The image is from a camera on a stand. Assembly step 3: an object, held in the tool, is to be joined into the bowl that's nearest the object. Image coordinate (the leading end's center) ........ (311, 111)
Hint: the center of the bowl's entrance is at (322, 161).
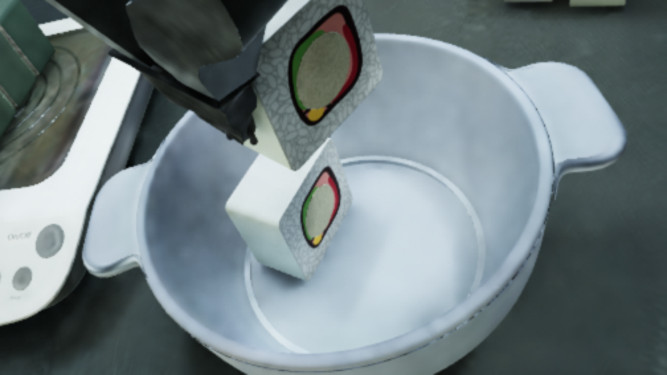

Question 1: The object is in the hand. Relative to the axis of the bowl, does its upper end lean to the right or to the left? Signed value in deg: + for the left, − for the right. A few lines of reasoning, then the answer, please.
Leading end at (311, 111)
30 mm back along its center line: (278, 20)
If it were straight, that would be at (278, 20)
The difference has a component of 0.2 px to the left
At about 4.37 px/mm, that's 0.2 / 4.37 = 0.0 mm
Its upper end leans asin(0.0 / 30) = 0° that way
=> 0

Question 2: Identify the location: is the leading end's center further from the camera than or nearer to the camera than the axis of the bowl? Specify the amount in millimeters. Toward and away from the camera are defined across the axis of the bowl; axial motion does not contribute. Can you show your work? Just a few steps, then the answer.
Leading end at (311, 111), bowl at (322, 161)
Gap along the axis ≈ 21.4 mm
Pushed straight in, it lands at (329, 162)
Its miss has a component of 3.4 px nearer to the camera
Scale that way ≈ 2.54 px/mm
Offset = 3.4 / 2.54 = 1.3 mm
=> 1.3 mm nearer

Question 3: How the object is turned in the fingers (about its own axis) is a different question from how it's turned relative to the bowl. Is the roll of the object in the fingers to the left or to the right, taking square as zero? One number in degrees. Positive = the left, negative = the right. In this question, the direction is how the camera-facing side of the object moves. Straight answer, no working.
7
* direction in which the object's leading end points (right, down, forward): [0.31, 0.66, 0.68]
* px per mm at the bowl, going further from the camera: 2.5
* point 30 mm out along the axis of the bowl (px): (295, 87)
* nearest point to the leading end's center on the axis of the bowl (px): (303, 110)
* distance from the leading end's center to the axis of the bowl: 2.2 mm
